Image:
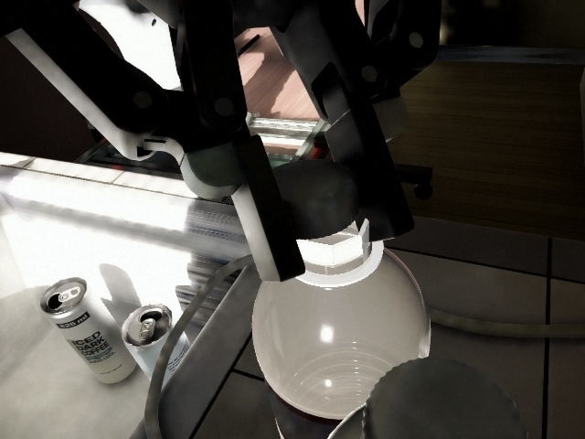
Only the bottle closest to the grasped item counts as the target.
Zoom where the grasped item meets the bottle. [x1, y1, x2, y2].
[230, 110, 460, 340]
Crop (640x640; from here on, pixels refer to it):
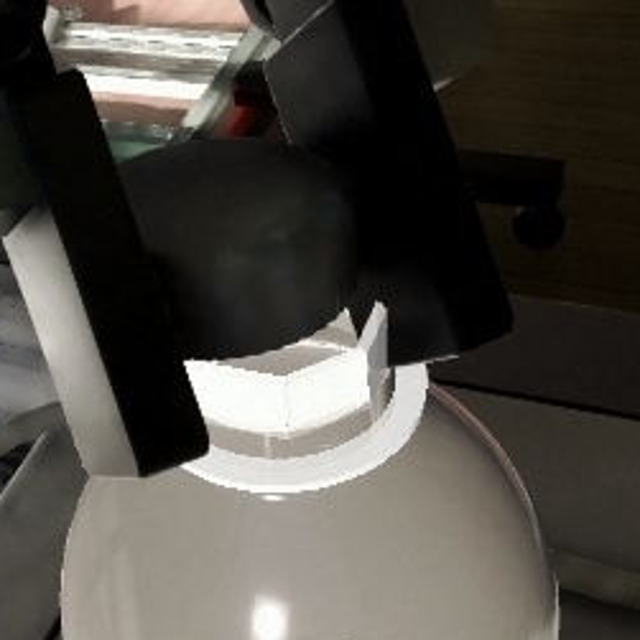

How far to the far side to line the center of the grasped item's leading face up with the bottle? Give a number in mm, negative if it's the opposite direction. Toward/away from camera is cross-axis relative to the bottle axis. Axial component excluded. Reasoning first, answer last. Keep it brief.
Bottom at [219, 285], bottle at [276, 307]
Gap along the axis ≈ 2.0 mm
Pushed straight on, it lands at [221, 299]
Its miss has a component of 14.1 px to the far side
Scale that way ≈ 5.77 px/mm
Offset = 14.1 / 5.77 = 2.4 mm
So: -2.4

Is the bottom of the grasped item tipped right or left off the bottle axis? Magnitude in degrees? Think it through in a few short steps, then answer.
Bottom at [219, 285]
10 mm back along its center line: [211, 203]
If it were straight, that would be at [209, 210]
The difference has a component of 2.6 px right
At about 9.64 px/mm, that's 2.6 / 9.64 = 0.3 mm
Its rear end leans asin(0.3 / 10) = 2° that way, so its bottom points left
So: left, 2°

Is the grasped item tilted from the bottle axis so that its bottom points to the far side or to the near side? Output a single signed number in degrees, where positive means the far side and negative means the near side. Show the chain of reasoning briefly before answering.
If it were straight, the grasped item would be seen about 52° from end-on
It's seen about 59° from end-on
Its rear end leans 59 - 52 = 7° to the far side, so its bottom points to the near side
So: -7
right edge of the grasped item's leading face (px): [357, 272]
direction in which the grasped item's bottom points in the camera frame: [0.10, 0.85, 0.52]
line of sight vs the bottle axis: 51°
